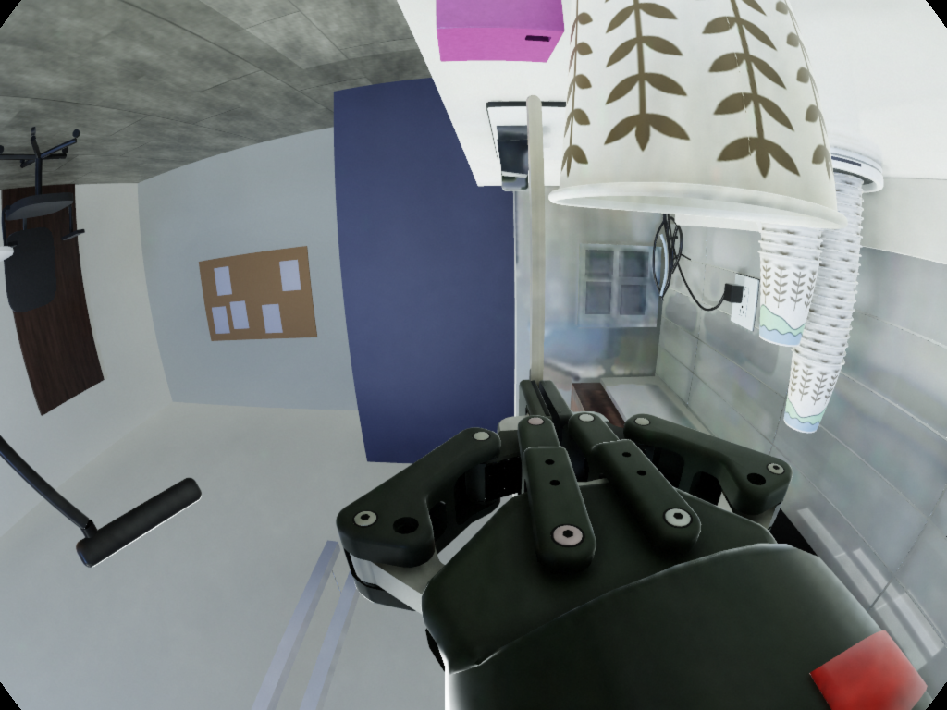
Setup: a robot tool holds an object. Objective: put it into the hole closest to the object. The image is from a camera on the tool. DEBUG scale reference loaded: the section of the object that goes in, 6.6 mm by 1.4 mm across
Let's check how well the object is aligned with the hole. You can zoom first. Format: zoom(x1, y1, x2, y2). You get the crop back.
zoom(480, 0, 640, 160)
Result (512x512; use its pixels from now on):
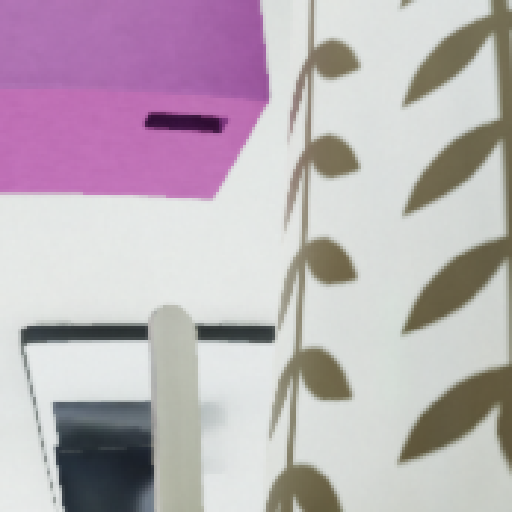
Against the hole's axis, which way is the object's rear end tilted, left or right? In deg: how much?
0 degrees
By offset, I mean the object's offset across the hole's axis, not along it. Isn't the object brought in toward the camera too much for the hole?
No
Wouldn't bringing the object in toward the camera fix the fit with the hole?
Yes
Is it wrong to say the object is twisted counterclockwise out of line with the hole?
Yes
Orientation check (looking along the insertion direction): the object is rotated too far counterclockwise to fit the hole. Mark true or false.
False
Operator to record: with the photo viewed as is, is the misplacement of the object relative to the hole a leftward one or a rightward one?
Leftward
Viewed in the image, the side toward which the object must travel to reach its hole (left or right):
Right
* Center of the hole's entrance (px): (186,122)
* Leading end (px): (171,305)
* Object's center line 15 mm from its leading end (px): (176,417)
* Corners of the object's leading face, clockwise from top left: (149,302), (155,300), (192,307), (186,310)
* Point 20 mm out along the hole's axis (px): (195,260)
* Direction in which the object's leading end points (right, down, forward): [-0.03, -0.94, -0.33]
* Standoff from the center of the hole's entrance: 26 mm
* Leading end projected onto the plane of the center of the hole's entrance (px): (160,129)
